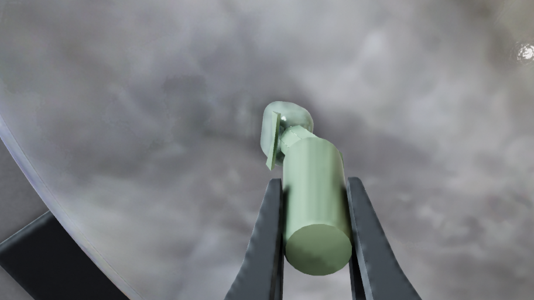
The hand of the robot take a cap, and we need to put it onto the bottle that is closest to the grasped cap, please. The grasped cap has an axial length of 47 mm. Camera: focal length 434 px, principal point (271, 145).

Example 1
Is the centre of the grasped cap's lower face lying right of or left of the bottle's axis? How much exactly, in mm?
7.1 mm left
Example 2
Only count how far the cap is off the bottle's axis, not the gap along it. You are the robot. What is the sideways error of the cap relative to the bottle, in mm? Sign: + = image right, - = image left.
-7.1 mm
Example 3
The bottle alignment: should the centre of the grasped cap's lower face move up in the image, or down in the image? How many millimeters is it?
3.4 mm down
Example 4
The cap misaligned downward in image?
No
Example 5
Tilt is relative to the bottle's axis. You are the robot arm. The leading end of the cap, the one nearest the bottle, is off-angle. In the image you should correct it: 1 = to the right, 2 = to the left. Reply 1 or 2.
2
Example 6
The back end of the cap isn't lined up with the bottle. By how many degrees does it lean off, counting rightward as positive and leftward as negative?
-14°
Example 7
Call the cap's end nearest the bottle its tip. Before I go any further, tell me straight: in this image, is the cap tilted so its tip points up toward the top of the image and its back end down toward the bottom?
Yes
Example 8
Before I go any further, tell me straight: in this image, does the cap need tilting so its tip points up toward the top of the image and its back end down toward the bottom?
No
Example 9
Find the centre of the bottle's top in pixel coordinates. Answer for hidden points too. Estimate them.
(324, 165)
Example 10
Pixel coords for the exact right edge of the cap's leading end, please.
(341, 164)
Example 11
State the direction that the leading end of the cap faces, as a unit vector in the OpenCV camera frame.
[0.05, -0.45, 0.89]
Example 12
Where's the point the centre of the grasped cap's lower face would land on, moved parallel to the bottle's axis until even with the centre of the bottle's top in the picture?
(306, 157)
